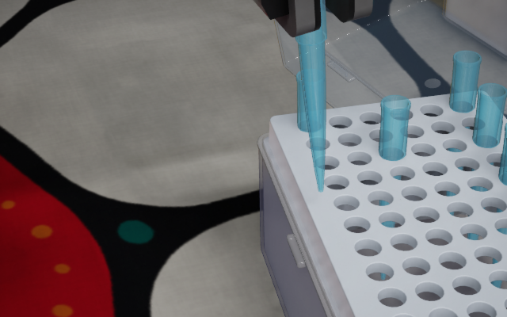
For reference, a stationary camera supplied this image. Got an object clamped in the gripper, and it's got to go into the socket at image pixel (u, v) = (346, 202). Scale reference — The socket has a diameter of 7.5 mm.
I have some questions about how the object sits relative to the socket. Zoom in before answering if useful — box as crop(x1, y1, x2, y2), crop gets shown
crop(230, 100, 400, 270)
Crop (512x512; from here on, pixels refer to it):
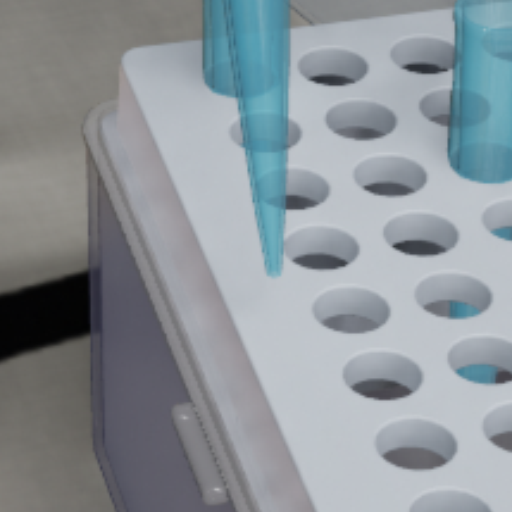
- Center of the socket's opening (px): [351, 308]
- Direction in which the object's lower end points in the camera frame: [0.09, 0.79, 0.61]
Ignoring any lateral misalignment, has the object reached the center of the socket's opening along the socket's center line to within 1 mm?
No
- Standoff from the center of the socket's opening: 7.3 mm
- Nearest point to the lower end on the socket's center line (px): [354, 249]
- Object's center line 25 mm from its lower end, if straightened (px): [284, 57]
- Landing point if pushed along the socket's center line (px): [271, 332]
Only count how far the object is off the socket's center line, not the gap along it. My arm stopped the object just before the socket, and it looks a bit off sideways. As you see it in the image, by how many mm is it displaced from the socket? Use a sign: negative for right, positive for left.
+7.7 mm
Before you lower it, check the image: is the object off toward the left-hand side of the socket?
Yes
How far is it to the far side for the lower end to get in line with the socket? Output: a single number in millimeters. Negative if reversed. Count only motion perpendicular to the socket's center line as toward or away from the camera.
4.5
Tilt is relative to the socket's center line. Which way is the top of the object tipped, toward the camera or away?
toward
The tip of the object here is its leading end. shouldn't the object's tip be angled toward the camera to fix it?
yes
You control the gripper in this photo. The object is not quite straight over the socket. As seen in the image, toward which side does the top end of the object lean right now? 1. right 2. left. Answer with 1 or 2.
2
